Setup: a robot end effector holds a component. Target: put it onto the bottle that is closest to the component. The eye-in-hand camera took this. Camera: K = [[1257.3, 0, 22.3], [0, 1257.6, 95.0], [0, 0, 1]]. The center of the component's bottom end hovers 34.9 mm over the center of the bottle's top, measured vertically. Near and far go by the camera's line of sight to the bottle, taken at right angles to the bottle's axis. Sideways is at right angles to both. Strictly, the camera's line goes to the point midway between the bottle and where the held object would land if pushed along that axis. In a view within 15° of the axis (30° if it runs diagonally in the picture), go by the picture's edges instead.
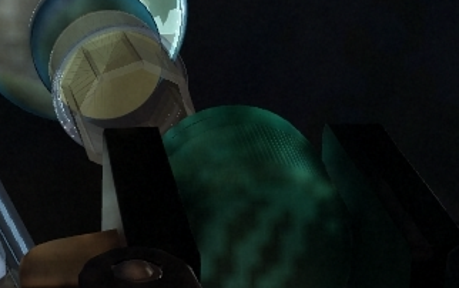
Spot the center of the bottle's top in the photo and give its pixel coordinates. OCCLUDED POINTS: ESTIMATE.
(136, 119)

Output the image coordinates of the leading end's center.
(228, 186)

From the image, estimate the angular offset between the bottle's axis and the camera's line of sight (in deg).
23°

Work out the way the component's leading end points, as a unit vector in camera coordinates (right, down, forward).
[-0.03, -0.36, 0.93]

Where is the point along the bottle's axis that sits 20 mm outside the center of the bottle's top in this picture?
(161, 164)

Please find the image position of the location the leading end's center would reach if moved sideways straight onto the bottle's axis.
(183, 203)

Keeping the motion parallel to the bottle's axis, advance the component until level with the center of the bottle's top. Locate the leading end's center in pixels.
(174, 105)

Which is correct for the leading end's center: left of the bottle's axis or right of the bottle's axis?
right

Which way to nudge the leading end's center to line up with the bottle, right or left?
left

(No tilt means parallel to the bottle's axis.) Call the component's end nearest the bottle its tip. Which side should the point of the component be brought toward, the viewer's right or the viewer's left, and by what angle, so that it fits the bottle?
The viewer's left, 5°

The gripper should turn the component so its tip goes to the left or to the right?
So the tip goes to the left.
